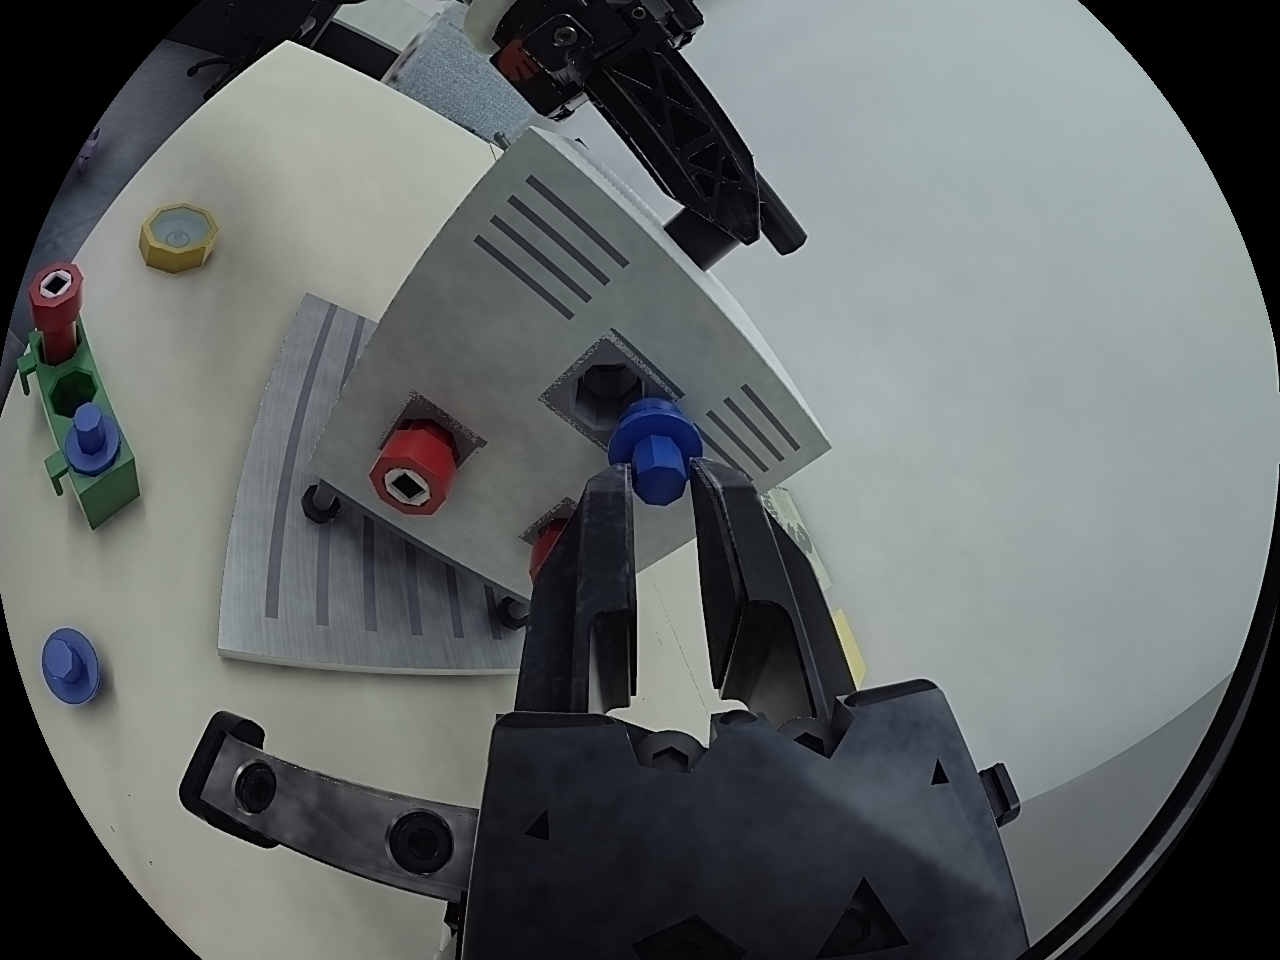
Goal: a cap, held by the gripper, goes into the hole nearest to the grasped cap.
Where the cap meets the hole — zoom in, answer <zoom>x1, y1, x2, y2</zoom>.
<zoom>520, 270, 770, 520</zoom>
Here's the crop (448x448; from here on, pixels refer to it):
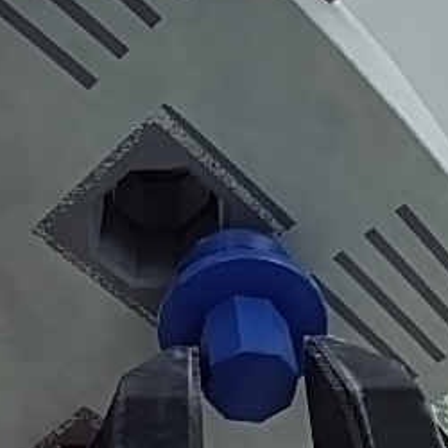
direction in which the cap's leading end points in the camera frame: [-0.05, -0.58, 0.81]
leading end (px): (235, 277)

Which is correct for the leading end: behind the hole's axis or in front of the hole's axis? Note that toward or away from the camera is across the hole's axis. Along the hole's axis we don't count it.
behind

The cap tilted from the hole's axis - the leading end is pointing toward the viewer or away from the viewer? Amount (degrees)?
6 degrees away
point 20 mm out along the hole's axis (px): (156, 308)
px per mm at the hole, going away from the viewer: 5.9
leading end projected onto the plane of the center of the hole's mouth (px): (234, 269)
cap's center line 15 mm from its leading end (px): (243, 330)
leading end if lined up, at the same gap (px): (158, 235)
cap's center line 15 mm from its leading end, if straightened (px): (242, 339)
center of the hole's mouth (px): (158, 227)
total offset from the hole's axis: 14 mm
